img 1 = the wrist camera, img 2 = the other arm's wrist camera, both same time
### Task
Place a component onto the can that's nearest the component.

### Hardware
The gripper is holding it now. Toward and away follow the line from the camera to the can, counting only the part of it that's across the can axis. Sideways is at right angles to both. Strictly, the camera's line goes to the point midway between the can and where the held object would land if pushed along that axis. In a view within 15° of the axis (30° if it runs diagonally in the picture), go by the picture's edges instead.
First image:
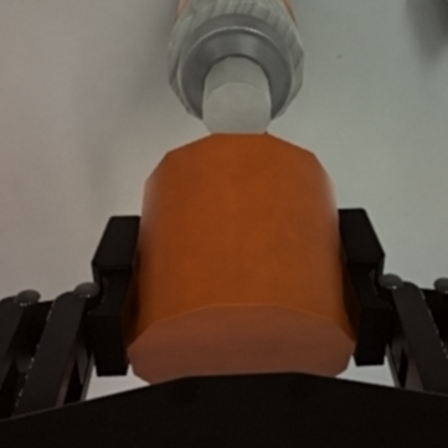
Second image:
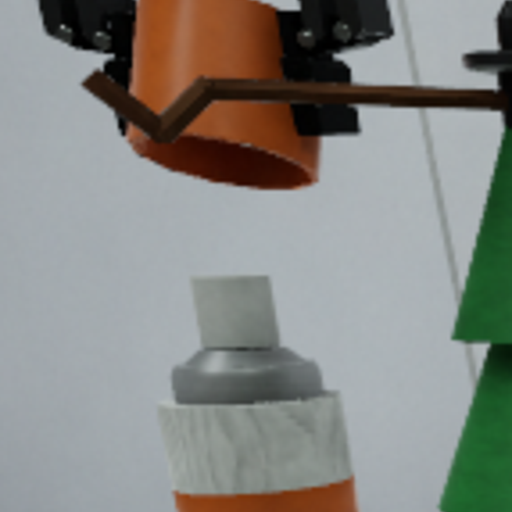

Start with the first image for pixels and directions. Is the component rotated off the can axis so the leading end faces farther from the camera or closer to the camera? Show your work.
If it were straight, the component would be seen about 32° from end-on
It's seen about 51° from end-on
Its back end leans 51 - 32 = 19° farther from the camera, so its leading end points closer to the camera
So: closer

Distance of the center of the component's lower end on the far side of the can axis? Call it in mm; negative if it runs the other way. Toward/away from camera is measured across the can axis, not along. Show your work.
The first image: leading end at (239, 196), can at (236, 115)
The second image: leading end at (226, 163), can at (230, 275)
Let g be the gap along the axis, d the offset away from the first image's camera, and s the offset to the right in the first image
s ≈ 0.4 mm
In the first image it looks 18.7 mm out along the axis: 0.42 g + 0.91 d = 18.7
In the second image it looks 30.3 mm out along the axis: 1.0 g + 0.02 d + 0.02 s = 30.3
Solving: g = 30.2 mm, d = 6.6 mm
So: 6.6
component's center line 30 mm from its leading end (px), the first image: (241, 313)
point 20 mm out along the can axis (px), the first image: (237, 150)
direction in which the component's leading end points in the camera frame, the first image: [-0.05, -0.76, 0.64]
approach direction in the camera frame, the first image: [-0.07, -0.51, 0.86]
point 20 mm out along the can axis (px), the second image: (216, 200)
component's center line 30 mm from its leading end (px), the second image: (234, 58)
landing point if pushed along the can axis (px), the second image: (245, 274)
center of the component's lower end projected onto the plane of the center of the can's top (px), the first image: (238, 137)

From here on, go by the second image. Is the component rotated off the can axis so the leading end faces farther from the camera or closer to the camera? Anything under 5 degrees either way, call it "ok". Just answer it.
closer

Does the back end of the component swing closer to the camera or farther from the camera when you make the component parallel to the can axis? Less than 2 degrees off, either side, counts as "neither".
closer
